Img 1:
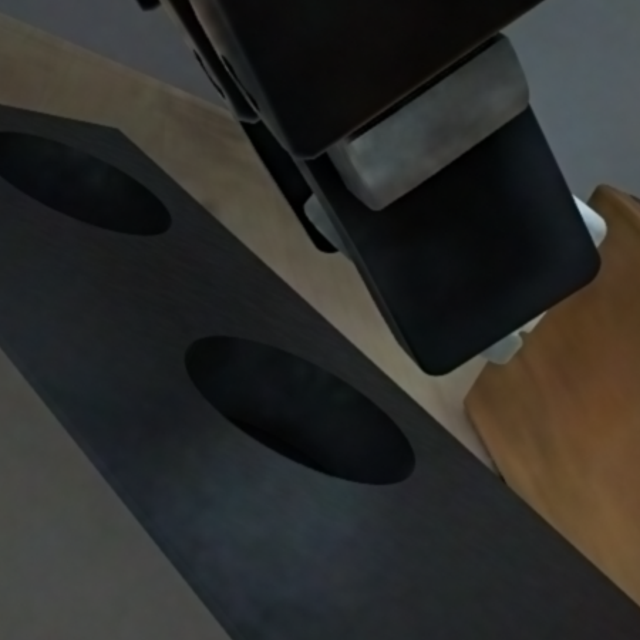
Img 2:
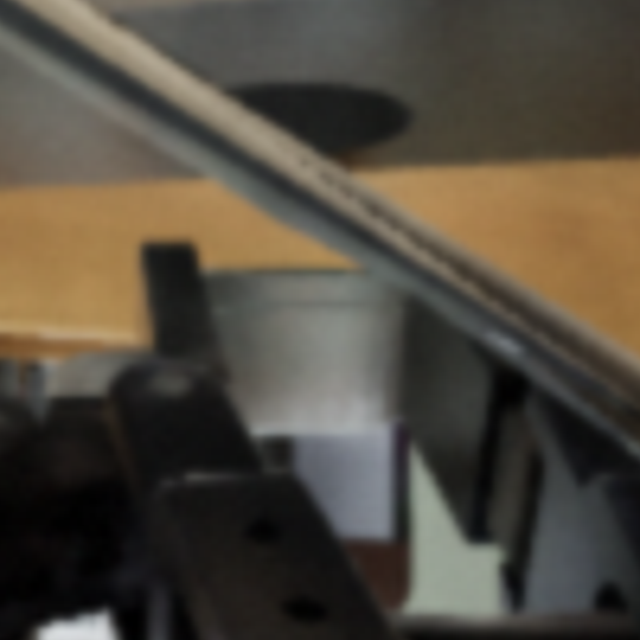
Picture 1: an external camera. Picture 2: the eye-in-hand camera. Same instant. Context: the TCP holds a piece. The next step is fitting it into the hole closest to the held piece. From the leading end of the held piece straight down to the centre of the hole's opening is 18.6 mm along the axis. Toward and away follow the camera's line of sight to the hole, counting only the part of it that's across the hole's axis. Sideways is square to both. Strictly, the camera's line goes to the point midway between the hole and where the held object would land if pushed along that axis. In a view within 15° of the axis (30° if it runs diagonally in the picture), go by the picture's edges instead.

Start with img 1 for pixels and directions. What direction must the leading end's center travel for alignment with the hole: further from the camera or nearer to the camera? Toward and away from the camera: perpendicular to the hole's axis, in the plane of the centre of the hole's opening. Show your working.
Img 1: leading end at [403, 284], hole at [300, 406]
Img 2: leading end at [288, 271], hole at [287, 123]
Let g be the gap along the axis, d the offset away from img 1's camera, and s the offset to the right in img 1
s ≈ 3.5 mm
In img 1 it looks 18.5 mm out along the axis: 0.93 g + 0.38 d = 18.5
In img 2 it looks 0.3 mm across the axis (right is positive): 0.74 d - 0.67 s = 0.3
Solving: g = 18.4 mm, d = 3.6 mm
Answer: nearer
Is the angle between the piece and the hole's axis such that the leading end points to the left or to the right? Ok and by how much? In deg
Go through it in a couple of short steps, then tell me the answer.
Leading end at [403, 284]
10 mm back along its center line: [459, 217]
If it were straight, that would be at [445, 210]
The difference has a component of 15.3 px to the right
At about 8.76 px/mm, that's 15.3 / 8.76 = 1.7 mm
Its tail end leans asin(1.7 / 10) = 10° that way, so its leading end points to the left
Answer: 10 deg left
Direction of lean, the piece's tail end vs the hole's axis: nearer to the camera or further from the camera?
further
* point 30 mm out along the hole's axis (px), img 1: [420, 191]
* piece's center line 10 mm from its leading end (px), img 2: [287, 347]
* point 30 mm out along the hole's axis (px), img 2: [286, 352]
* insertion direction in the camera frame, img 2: [0.05, -0.98, 0.20]
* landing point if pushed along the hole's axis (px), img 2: [289, 134]
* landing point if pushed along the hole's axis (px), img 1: [330, 410]
